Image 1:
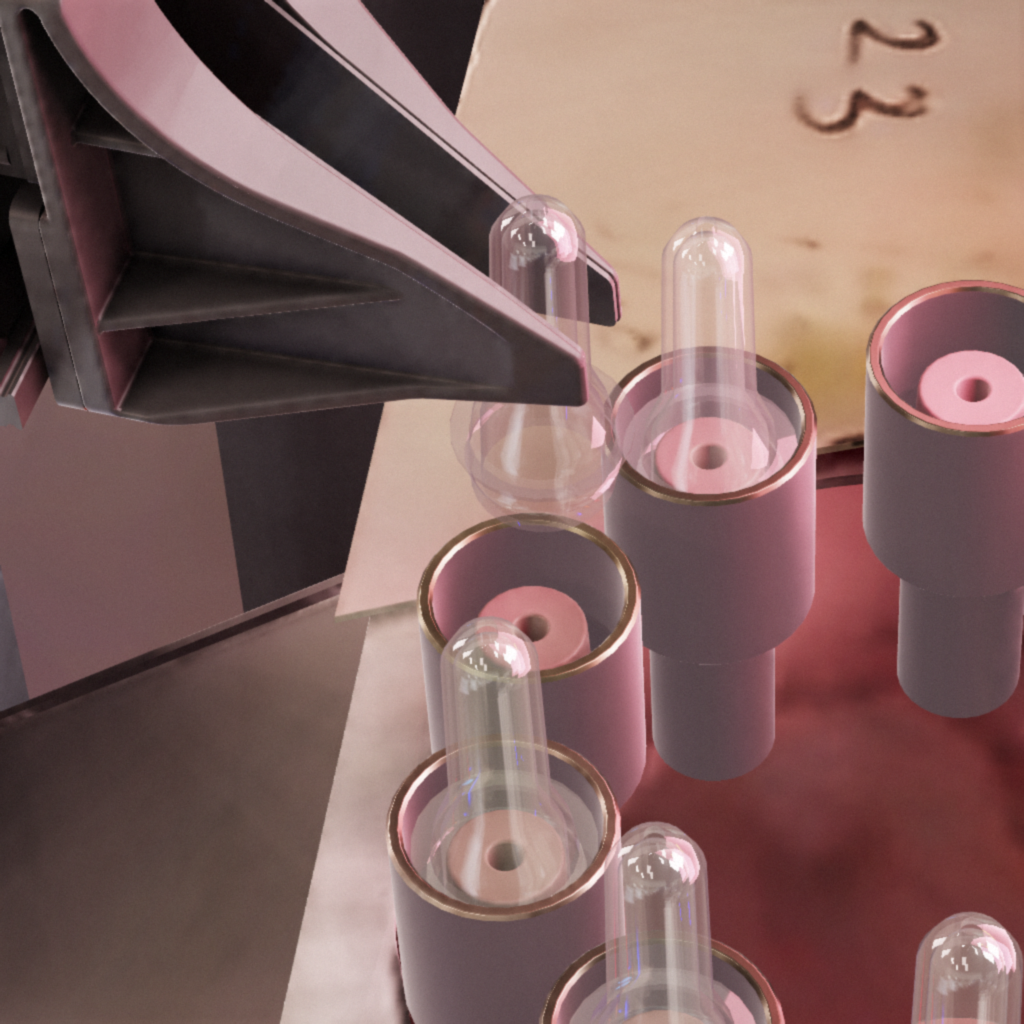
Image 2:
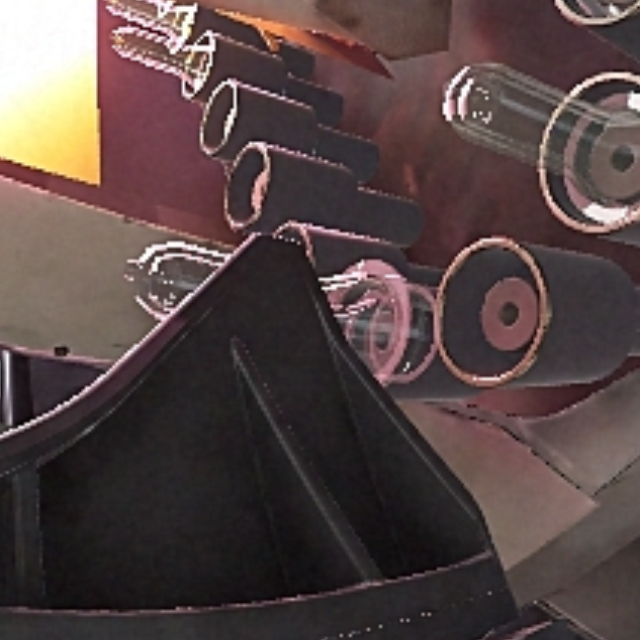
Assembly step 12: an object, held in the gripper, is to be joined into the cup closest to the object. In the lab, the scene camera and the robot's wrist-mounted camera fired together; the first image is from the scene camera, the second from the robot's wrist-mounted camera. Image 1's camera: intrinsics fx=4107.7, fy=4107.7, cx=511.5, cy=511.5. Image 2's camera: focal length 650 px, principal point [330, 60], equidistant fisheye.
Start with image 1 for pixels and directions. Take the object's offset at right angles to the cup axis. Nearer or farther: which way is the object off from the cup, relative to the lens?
Farther
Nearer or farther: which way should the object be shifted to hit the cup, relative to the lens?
Nearer
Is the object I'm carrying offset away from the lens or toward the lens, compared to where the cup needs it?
It's offset away from the lens.
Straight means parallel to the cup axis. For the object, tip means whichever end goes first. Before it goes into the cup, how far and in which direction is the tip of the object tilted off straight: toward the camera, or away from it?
4° away from the camera
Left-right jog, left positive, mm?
4.1 mm
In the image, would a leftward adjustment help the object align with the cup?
Yes
